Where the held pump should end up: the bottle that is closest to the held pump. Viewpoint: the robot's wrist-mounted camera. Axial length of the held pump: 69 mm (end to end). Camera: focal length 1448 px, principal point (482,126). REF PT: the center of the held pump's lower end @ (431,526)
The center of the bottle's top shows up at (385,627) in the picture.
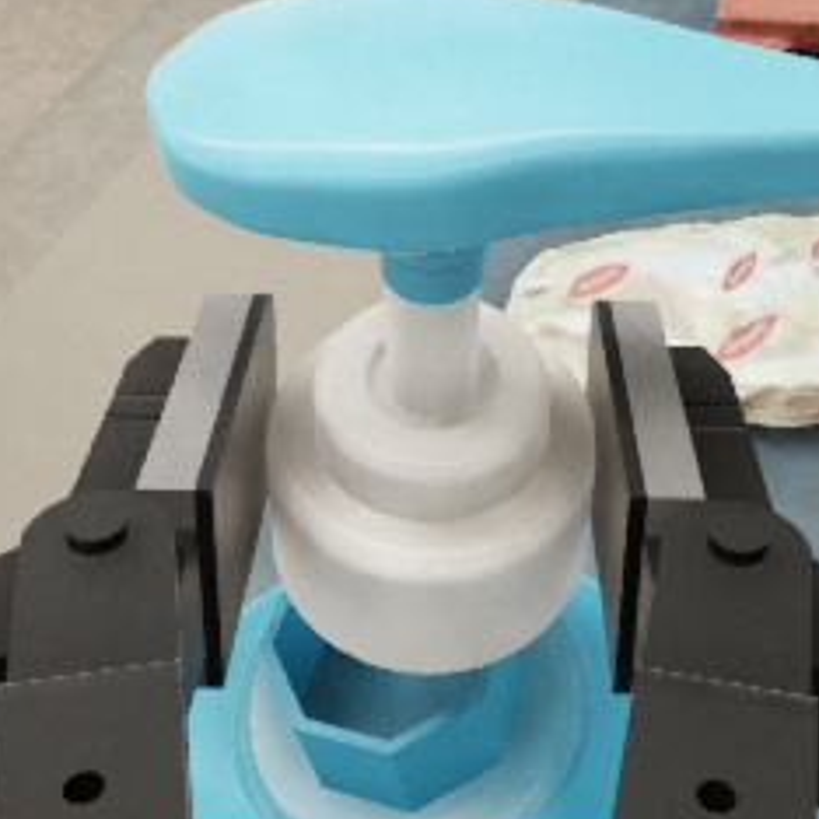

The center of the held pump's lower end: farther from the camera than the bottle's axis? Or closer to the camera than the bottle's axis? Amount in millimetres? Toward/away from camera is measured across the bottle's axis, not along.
2.4 mm farther
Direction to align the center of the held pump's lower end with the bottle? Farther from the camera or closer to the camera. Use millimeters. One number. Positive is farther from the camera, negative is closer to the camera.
-2.4
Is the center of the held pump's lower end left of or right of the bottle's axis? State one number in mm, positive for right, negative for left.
8.4
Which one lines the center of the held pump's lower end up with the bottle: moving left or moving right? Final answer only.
left
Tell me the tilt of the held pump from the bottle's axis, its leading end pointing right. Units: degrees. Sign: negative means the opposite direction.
-8.8
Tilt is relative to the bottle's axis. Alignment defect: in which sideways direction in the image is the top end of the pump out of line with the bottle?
Right
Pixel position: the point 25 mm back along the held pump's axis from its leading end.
(432,387)
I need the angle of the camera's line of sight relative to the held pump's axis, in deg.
33.1
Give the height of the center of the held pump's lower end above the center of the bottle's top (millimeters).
13.1
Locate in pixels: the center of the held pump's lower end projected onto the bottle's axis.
(364,569)
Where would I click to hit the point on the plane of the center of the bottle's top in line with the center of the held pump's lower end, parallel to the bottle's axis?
(447,586)
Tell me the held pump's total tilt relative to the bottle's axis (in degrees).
8.9
